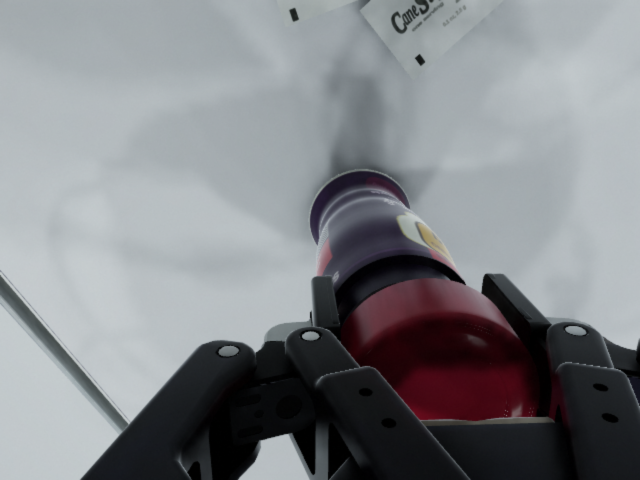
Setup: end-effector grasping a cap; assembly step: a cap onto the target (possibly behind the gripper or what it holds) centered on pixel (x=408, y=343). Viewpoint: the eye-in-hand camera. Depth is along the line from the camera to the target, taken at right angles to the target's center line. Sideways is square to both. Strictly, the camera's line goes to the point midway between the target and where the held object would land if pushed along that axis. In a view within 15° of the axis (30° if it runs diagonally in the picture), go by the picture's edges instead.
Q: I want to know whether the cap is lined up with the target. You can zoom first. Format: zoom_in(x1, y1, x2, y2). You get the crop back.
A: zoom_in(270, 140, 590, 460)
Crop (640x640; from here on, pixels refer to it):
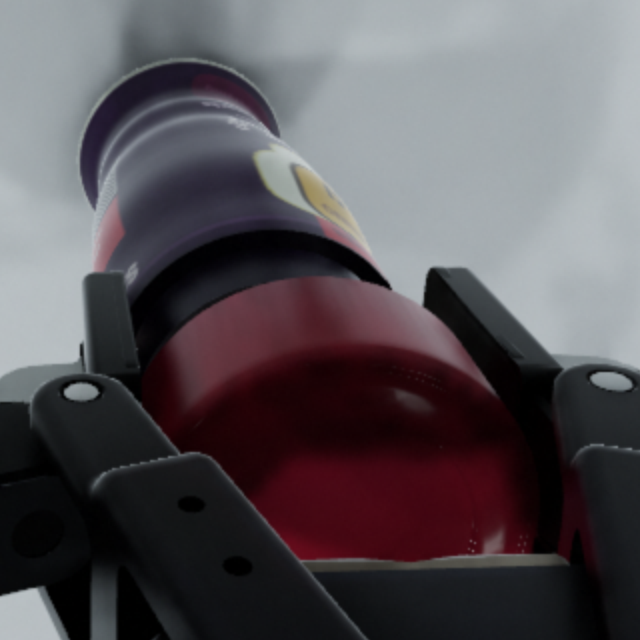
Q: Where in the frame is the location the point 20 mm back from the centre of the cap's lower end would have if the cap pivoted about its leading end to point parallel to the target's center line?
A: [344, 539]
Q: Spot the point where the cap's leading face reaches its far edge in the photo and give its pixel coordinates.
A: [358, 580]
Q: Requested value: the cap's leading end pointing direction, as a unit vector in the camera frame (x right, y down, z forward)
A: [-0.03, -0.32, 0.95]
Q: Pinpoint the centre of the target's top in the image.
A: [276, 406]
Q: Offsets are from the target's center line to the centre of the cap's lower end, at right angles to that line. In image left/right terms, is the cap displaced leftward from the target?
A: No
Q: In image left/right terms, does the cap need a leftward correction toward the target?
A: Yes
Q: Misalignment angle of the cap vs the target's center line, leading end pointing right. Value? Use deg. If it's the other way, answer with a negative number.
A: 1
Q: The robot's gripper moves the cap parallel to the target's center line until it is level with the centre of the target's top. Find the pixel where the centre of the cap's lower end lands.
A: [286, 398]
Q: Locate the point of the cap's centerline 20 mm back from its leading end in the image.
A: [338, 530]
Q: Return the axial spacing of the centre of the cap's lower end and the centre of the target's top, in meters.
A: 0.011 m
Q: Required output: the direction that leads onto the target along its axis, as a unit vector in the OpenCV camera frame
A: [-0.07, -0.38, 0.92]
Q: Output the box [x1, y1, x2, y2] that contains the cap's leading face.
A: [123, 274, 483, 591]
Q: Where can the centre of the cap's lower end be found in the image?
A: [304, 442]
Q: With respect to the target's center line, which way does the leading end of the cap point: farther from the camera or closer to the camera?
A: Farther
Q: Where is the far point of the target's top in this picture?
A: [318, 510]
